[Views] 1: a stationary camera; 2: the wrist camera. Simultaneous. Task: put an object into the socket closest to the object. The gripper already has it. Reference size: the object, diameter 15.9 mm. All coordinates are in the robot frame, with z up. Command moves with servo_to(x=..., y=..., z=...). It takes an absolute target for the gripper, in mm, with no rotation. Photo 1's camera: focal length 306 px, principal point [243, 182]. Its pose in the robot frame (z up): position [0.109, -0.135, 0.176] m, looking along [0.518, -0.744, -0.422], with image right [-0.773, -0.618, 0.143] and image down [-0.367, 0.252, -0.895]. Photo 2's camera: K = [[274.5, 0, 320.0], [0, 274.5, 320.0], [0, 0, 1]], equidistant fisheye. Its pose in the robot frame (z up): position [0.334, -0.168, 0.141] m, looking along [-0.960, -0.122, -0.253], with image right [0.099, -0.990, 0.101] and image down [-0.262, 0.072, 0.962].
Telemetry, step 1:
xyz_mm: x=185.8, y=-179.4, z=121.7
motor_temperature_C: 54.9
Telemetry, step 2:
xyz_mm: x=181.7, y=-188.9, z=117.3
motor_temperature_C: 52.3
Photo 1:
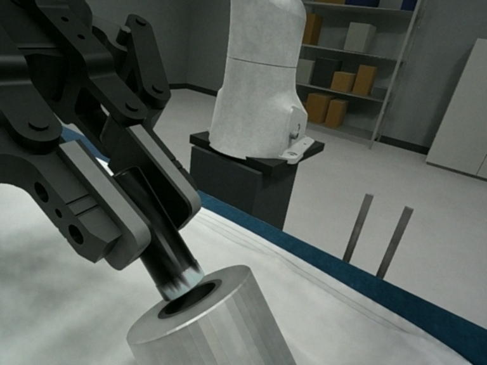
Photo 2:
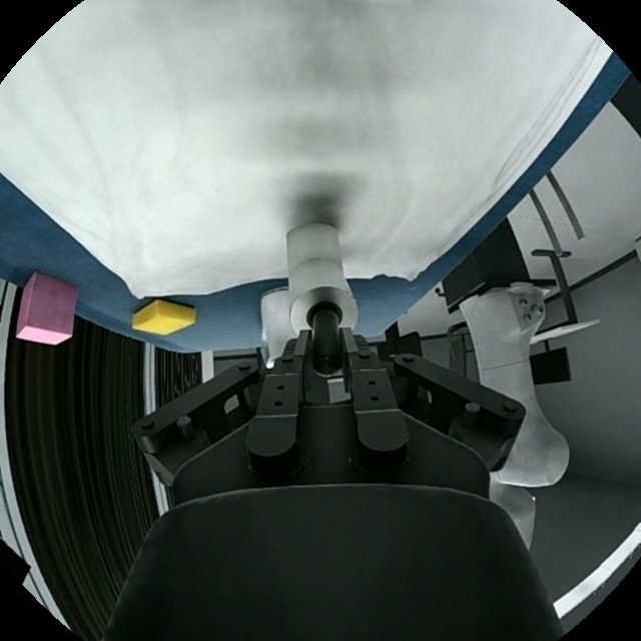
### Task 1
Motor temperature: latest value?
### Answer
52.3 C
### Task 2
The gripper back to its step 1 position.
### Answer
servo_to(x=185.8, y=-179.4, z=121.7)
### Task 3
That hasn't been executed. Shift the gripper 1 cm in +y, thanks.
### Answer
servo_to(x=181.7, y=-178.9, z=117.3)
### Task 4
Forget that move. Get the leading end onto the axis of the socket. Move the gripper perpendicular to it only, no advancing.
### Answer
servo_to(x=181.3, y=-188.8, z=117.6)
